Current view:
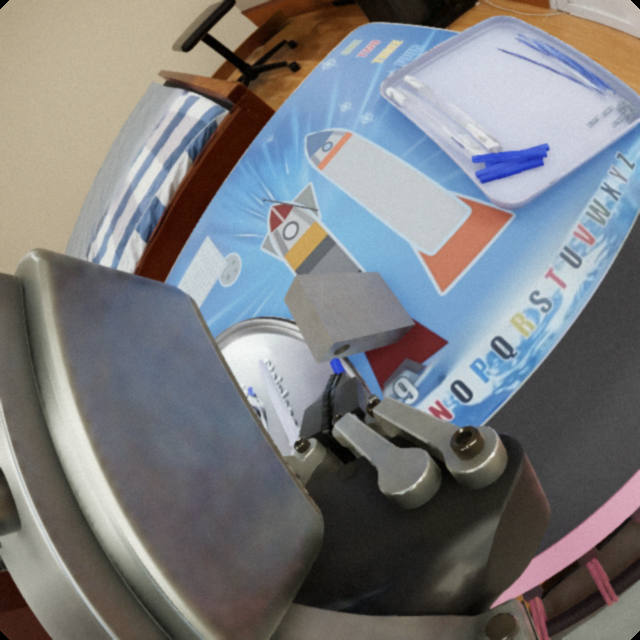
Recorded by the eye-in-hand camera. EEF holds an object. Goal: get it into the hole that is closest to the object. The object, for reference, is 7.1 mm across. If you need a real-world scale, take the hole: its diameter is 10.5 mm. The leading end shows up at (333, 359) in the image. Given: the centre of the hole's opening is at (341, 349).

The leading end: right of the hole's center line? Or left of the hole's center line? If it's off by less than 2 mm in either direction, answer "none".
left
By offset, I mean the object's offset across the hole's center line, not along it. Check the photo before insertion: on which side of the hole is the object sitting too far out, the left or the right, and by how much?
The left, 7 mm
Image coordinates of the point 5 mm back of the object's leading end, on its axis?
(337, 367)
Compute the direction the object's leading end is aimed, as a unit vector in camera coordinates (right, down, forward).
[-0.38, -0.75, 0.53]
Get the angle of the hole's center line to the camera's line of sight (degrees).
71 degrees
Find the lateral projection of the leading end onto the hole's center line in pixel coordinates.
(344, 355)
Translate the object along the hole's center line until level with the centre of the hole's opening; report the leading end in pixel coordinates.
(330, 354)
